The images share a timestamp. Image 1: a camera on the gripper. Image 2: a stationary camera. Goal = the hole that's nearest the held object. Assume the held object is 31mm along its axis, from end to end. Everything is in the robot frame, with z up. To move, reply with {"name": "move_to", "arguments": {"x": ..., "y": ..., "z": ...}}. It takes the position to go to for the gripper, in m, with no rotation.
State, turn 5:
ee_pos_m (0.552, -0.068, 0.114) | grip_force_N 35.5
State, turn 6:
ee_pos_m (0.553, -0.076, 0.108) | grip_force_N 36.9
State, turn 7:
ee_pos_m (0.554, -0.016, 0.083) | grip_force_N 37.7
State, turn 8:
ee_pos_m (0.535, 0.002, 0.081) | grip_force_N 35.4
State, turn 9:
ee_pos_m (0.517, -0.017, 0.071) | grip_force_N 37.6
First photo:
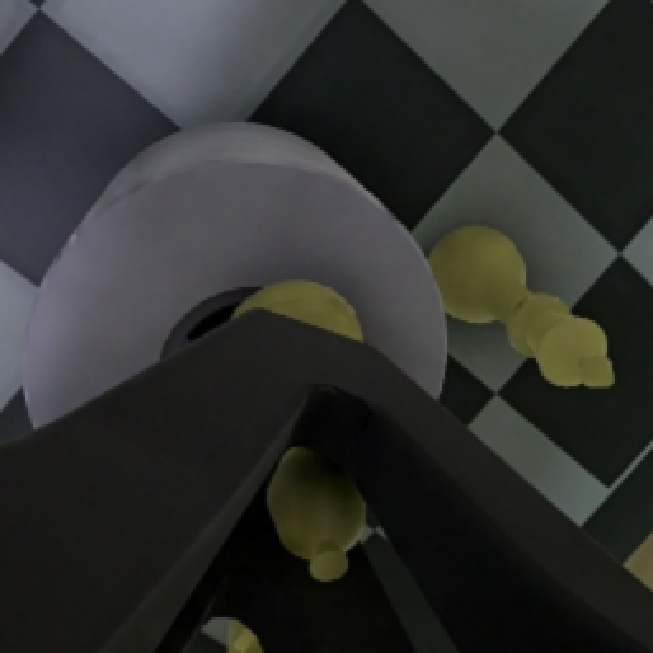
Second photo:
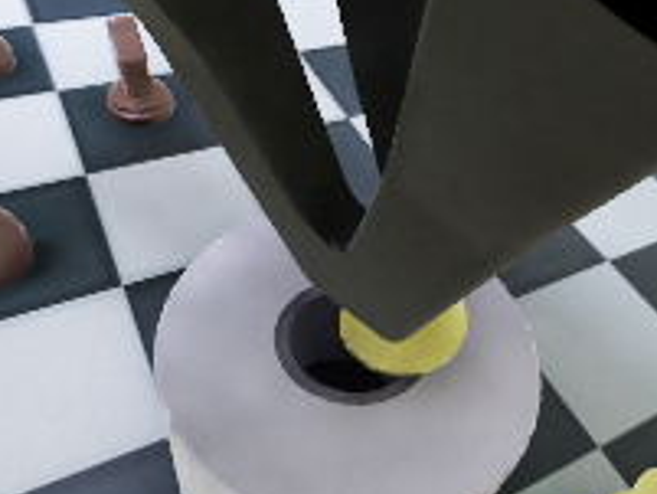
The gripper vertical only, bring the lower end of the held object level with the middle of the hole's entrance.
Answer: {"name": "move_to", "arguments": {"x": 0.517, "y": -0.017, "z": 0.070}}
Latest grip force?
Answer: 37.6 N
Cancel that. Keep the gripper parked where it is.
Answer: {"name": "move_to", "arguments": {"x": 0.517, "y": -0.017, "z": 0.071}}
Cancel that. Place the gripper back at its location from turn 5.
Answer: {"name": "move_to", "arguments": {"x": 0.552, "y": -0.068, "z": 0.114}}
